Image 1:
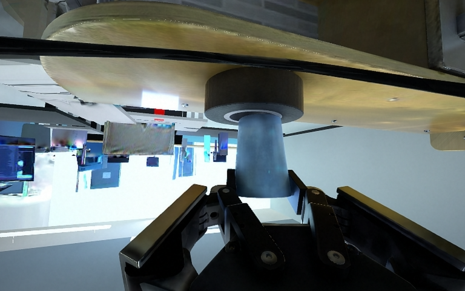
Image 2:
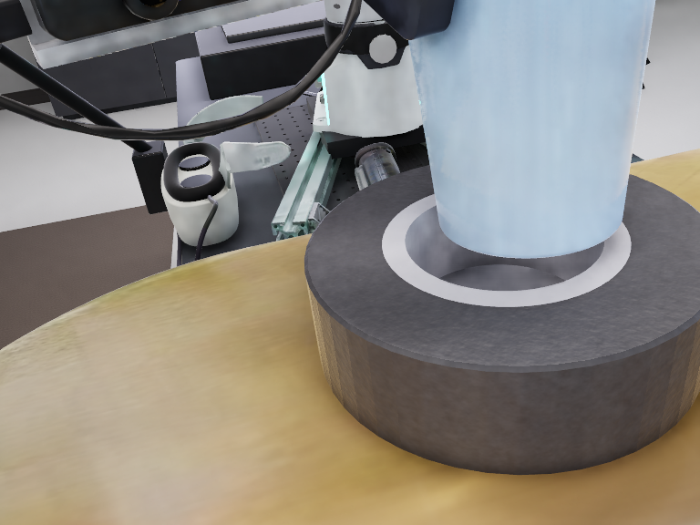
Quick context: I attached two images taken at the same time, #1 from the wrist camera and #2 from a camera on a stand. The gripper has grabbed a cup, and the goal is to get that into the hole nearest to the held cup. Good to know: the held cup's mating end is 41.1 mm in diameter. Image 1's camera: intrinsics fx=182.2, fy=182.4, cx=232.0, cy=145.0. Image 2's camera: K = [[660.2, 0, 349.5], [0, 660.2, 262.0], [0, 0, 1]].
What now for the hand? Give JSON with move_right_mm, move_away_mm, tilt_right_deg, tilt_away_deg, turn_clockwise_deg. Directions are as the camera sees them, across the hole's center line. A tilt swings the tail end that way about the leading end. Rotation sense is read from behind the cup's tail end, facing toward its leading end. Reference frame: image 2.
{"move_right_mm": -5.5, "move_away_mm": -3.7, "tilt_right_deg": 2, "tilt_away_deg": -4, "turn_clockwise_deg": 0}
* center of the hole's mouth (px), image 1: x=252, y=117
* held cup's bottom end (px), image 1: x=259, y=120
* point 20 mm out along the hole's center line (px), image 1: x=252, y=139
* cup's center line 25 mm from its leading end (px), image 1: x=260, y=147
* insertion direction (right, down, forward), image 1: [0.02, -1.00, 0.08]
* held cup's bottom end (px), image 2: x=527, y=219
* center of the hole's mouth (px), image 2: x=501, y=235
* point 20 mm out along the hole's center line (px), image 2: x=501, y=149
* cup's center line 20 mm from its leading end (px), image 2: x=526, y=130
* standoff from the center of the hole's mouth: 2 mm
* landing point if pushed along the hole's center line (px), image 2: x=527, y=227
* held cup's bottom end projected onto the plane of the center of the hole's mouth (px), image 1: x=259, y=117
